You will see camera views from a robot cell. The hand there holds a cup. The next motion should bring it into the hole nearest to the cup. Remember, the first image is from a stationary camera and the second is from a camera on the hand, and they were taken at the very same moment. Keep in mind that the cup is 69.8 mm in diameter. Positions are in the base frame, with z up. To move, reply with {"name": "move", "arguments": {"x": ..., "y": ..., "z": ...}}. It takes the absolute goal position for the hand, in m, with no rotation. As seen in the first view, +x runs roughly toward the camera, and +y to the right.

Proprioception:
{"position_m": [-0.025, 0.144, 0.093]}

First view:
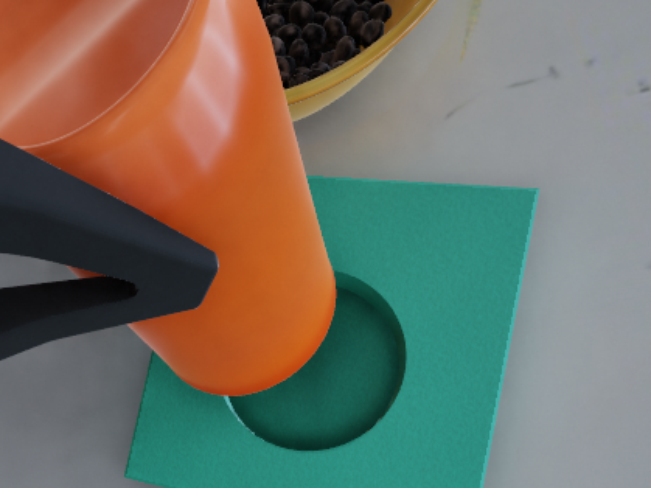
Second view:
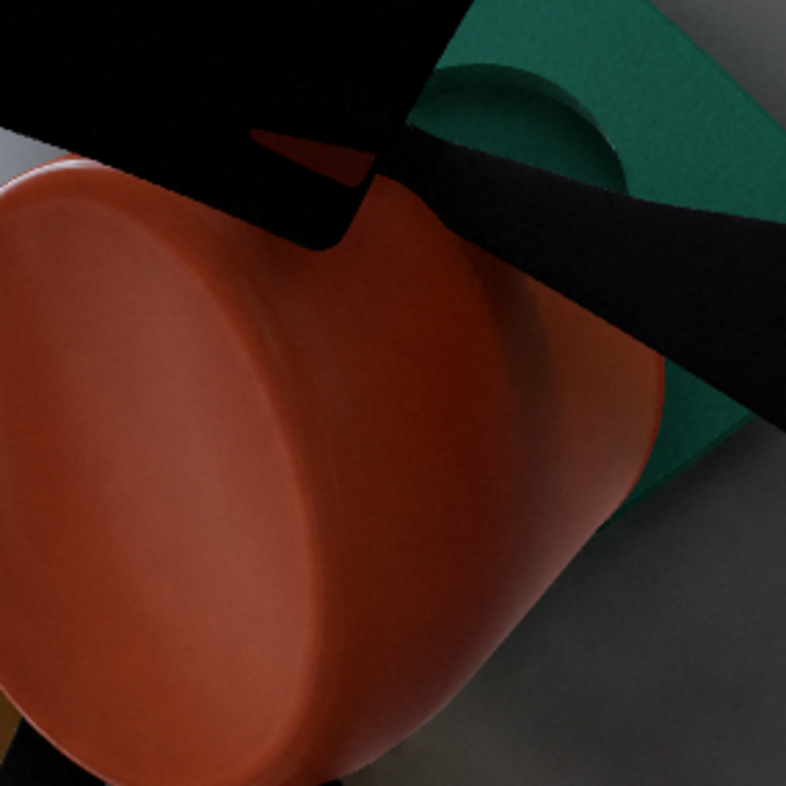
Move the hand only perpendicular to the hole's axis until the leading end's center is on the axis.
{"name": "move", "arguments": {"x": -0.004, "y": 0.167, "z": 0.093}}
